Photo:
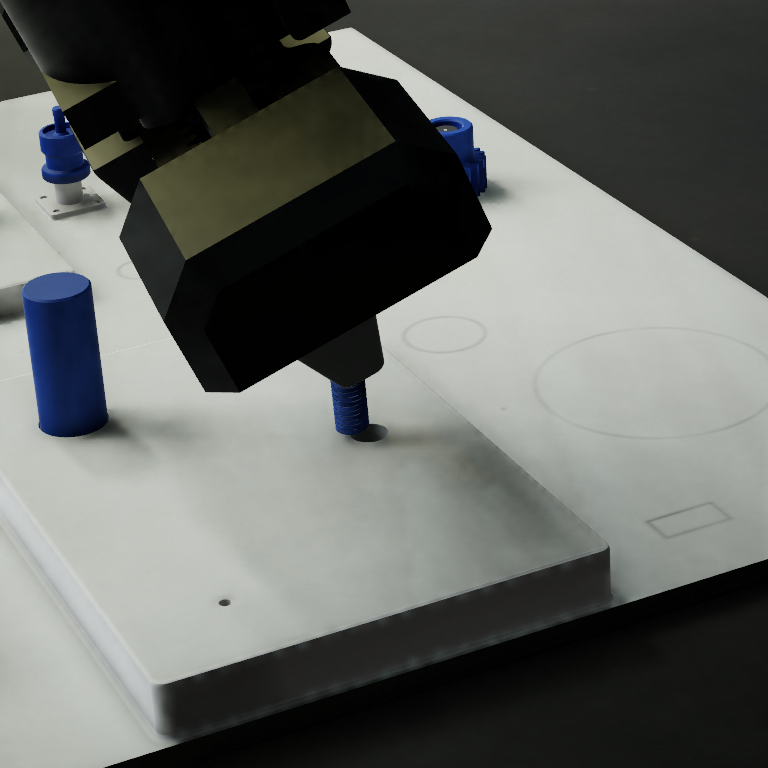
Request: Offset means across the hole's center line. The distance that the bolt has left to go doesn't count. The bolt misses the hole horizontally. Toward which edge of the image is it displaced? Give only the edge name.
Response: left

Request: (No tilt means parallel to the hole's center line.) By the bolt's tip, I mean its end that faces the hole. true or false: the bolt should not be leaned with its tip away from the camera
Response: true

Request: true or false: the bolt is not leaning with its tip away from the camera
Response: false
